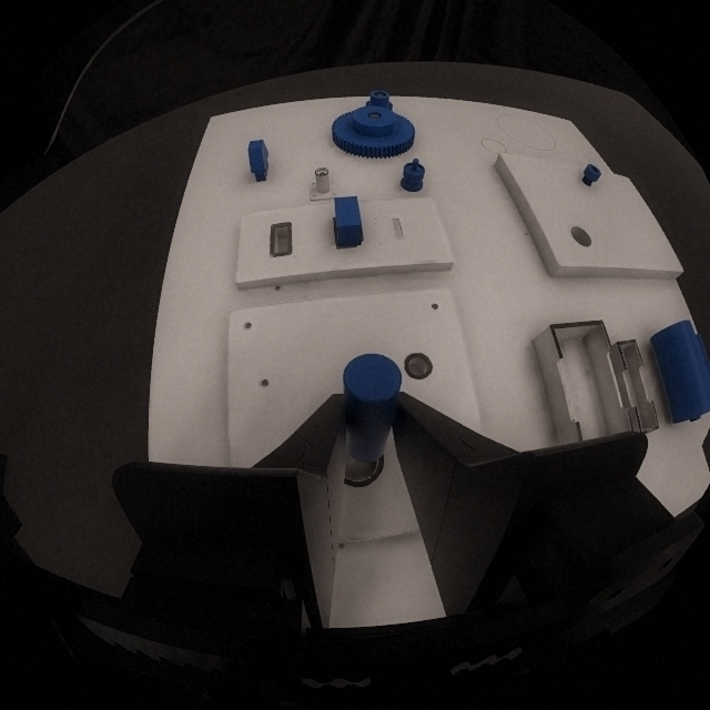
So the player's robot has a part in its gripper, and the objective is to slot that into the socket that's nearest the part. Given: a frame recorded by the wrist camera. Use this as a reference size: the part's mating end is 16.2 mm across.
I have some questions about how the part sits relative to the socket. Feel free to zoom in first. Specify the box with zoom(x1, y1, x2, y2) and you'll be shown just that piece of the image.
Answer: zoom(290, 360, 450, 520)
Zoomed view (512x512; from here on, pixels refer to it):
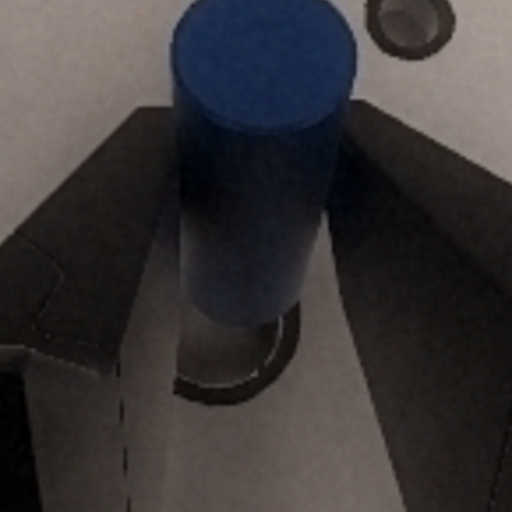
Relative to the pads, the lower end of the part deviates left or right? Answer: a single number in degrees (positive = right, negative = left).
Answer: 1
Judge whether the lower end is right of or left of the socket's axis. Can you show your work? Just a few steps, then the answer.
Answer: Lower end at [243, 268], socket at [216, 321]
Gap along the axis ≈ 5.2 mm
Pushed straight in, it lands at [241, 271]
Its miss has a component of 25.1 px right
Scale that way ≈ 7.71 px/mm
Offset = 25.1 / 7.71 = 3.3 mm
=> right
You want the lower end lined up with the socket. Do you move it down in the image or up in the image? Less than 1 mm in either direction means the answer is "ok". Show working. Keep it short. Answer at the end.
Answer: Lower end at [243, 268], socket at [216, 321]
Gap along the axis ≈ 5.2 mm
Pushed straight in, it lands at [241, 271]
Its miss has a component of 50.2 px up in the image
Scale that way ≈ 7.64 px/mm
Offset = 50.2 / 7.64 = 6.6 mm
=> down
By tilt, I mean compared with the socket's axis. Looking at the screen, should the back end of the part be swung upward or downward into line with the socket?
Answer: downward
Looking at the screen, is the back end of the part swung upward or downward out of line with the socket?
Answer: upward
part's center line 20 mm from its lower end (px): [249, 199]
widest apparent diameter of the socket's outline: 133 px
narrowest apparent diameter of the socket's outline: 129 px
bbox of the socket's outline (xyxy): [150, 256, 282, 386]
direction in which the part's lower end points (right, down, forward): [-0.01, 0.60, 0.80]
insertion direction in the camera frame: [0.00, 0.34, 0.94]
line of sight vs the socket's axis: 2°
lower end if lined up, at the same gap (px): [217, 320]
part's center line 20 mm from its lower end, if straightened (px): [249, 252]
